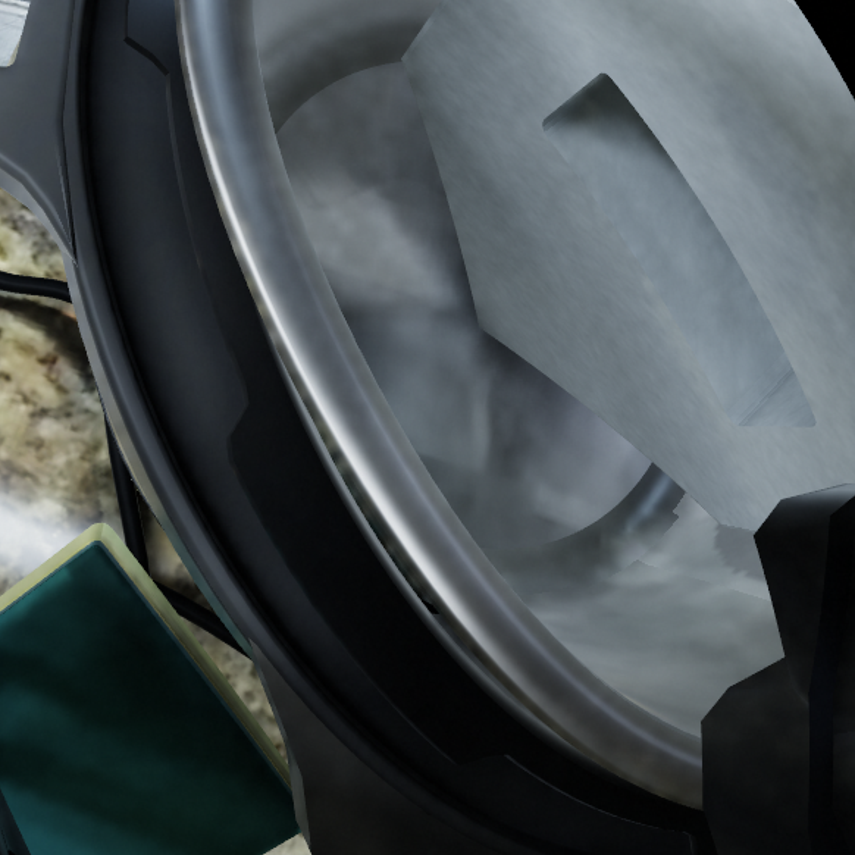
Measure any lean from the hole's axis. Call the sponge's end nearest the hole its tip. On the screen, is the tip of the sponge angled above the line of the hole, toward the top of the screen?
No
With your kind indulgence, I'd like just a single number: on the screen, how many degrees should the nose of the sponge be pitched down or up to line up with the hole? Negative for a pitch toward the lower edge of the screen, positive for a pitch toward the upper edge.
+4°
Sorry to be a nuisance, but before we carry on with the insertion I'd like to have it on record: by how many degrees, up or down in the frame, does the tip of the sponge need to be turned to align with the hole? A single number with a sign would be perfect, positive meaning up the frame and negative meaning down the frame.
+4°
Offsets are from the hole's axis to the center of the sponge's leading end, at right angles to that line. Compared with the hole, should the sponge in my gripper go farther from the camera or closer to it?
It should go closer to the camera.
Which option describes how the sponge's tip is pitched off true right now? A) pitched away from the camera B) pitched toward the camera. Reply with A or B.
B
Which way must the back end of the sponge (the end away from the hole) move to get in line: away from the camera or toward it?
Toward it
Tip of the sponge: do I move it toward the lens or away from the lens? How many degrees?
Away from the lens, 4°
